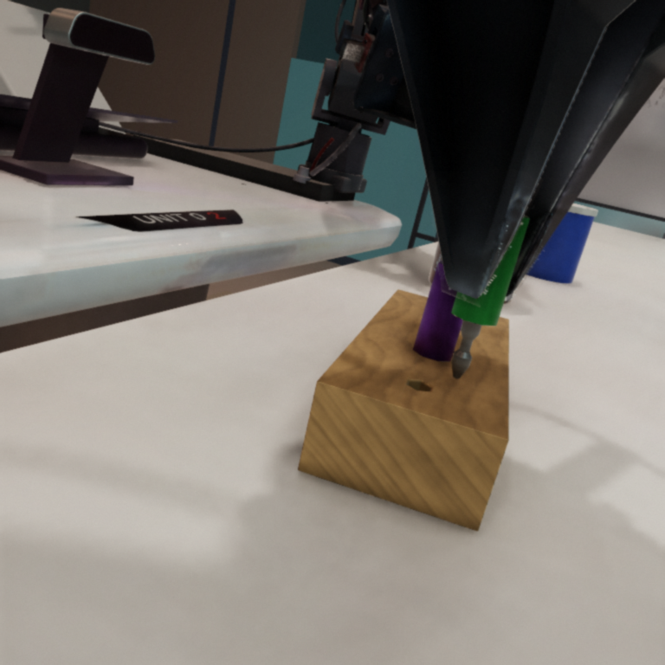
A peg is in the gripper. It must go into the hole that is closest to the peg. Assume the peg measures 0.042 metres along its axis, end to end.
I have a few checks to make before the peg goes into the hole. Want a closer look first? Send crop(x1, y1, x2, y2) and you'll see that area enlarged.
crop(370, 280, 520, 430)
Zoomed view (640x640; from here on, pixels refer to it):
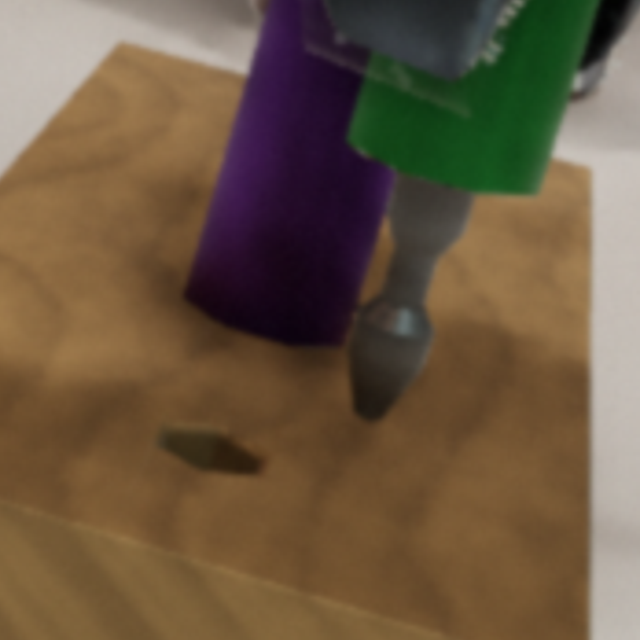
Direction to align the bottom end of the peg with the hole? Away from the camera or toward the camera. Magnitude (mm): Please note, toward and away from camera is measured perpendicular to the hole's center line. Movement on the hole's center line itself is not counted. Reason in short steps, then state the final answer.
Leading end at (366, 418), hole at (212, 448)
Gap along the axis ≈ 2.5 mm
Pushed straight in, it lands at (355, 456)
Its miss has a component of 31.9 px away from the camera
Scale that way ≈ 6.05 px/mm
Offset = 31.9 / 6.05 = 5.3 mm
Final answer: Toward, 5.3 mm
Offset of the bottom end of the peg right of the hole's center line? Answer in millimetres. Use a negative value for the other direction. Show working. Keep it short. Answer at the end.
Leading end at (366, 418), hole at (212, 448)
Gap along the axis ≈ 2.5 mm
Pushed straight in, it lands at (355, 456)
Its miss has a component of 139.2 px right
Scale that way ≈ 17.43 px/mm
Offset = 139.2 / 17.43 = 8.0 mm
Final answer: +8.0
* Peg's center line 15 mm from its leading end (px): (437, 179)
